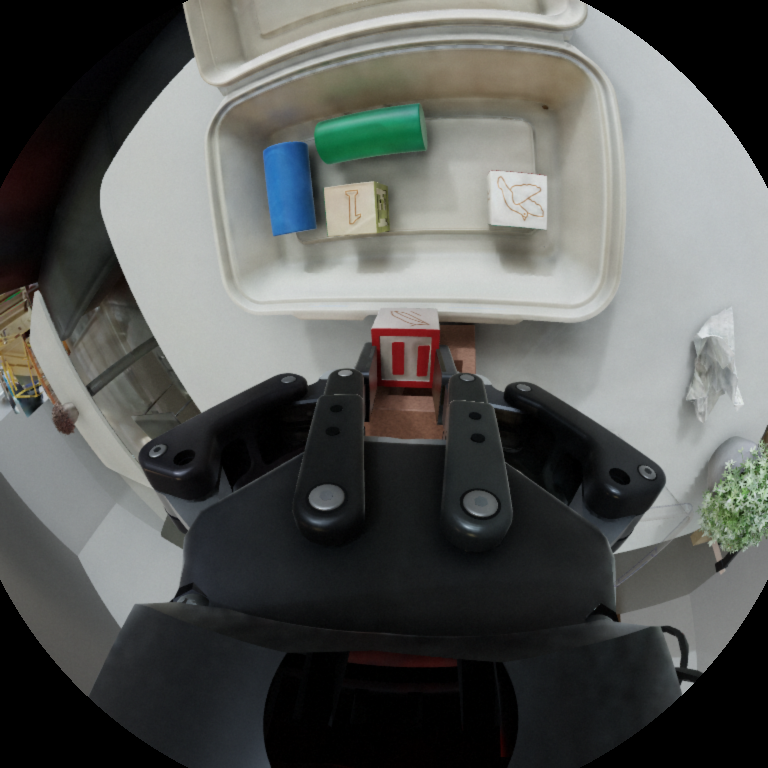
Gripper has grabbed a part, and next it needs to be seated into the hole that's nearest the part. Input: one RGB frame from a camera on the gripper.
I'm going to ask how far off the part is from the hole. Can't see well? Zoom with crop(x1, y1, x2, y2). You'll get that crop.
crop(320, 290, 500, 470)
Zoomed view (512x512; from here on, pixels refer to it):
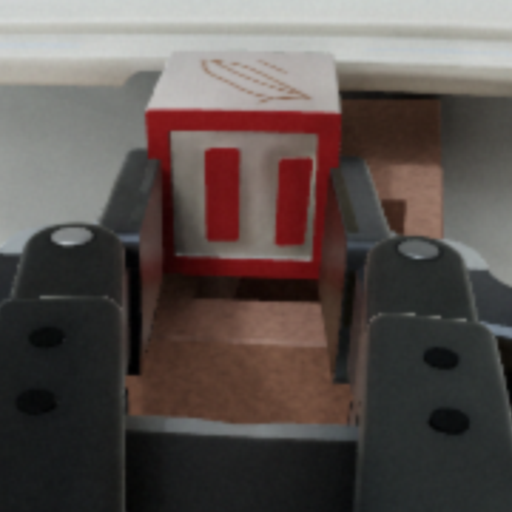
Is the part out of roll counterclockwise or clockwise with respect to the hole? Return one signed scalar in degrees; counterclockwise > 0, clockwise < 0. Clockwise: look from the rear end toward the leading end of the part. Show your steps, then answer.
Across its leading end, its midline runs from (167,230) to (330,235)
Matched to the hole, that would run from (169,225) to (329,240)
So it's rolled about 8° counterclockwise
=> +8
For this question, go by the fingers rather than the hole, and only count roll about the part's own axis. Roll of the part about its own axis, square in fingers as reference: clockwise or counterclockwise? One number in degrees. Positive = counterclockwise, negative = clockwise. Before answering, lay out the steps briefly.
Across its leading end, its midline runs from (167,230) to (330,235)
Square in the fingers, that would run from (166,232) to (329,233)
So it's rolled about 3° clockwise
=> -3
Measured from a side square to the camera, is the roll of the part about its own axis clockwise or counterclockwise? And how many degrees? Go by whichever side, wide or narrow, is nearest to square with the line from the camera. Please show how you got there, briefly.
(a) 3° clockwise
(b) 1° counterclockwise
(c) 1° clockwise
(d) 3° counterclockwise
Across its leading end, its midline runs from (167,230) to (330,235)
Square to the camera, that would run from (166,232) to (329,233)
So it's rolled about 3° clockwise
=> a
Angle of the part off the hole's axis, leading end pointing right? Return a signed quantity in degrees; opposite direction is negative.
-6
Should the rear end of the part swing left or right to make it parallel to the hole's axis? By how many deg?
6° left
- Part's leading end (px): (248,232)
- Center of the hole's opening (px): (308,245)
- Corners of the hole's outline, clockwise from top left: (234,198), (406,200), (399,305), (193,298)
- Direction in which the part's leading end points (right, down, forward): [0.04, 0.85, 0.53]
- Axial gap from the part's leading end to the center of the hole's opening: 3.7 mm
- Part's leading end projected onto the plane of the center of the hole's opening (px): (250,249)
